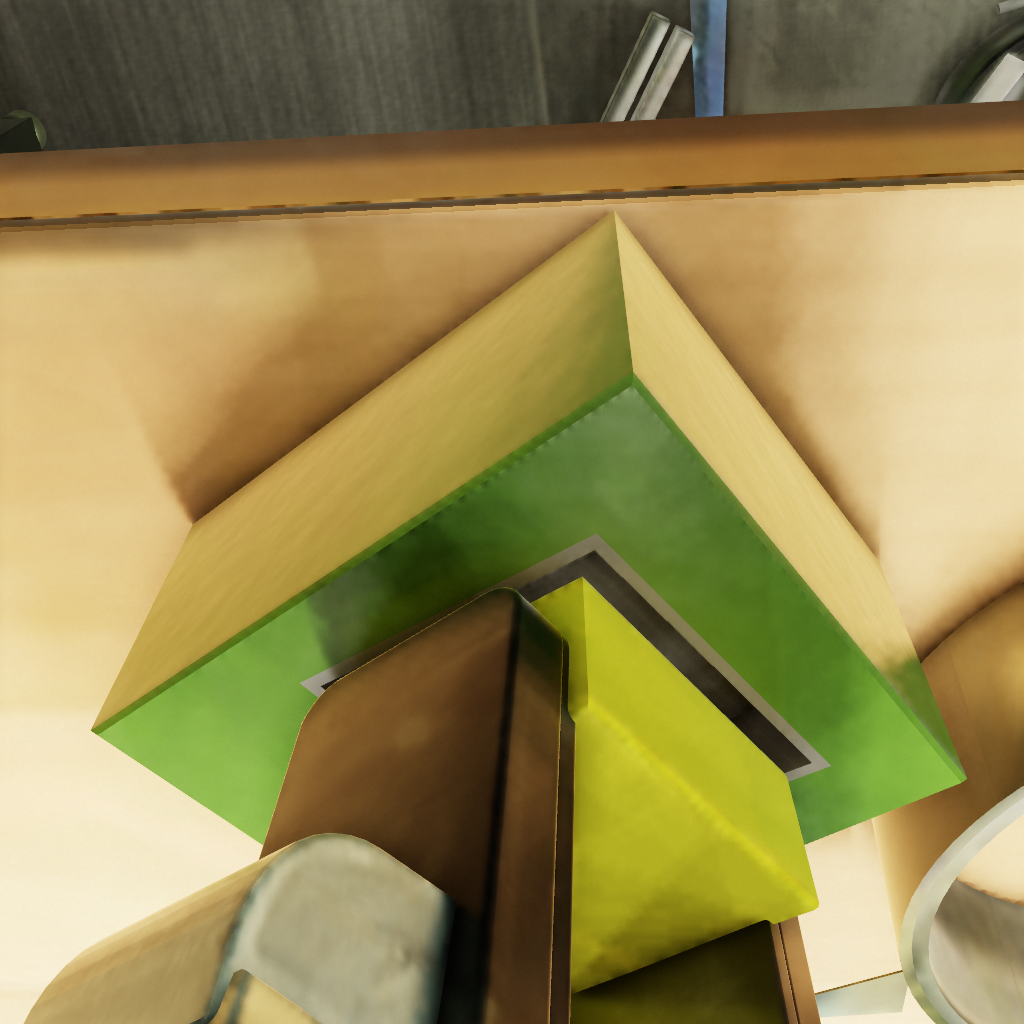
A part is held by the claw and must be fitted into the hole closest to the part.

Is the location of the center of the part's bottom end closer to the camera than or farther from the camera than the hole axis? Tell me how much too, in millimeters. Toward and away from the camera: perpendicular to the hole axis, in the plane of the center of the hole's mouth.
Closer, 0.1 mm
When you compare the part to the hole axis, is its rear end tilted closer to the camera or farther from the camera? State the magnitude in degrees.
Closer, 2 deg
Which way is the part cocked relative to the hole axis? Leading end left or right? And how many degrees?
Left, 1 deg
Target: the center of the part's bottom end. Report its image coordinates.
[564, 734]
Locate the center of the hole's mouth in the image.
[570, 725]
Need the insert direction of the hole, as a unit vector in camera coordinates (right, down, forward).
[0.04, -0.59, 0.80]
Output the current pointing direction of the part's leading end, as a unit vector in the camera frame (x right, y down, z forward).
[0.03, -0.56, 0.83]
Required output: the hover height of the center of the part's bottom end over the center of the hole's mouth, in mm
1.2 mm
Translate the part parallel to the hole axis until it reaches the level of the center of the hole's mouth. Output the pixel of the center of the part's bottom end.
[563, 724]
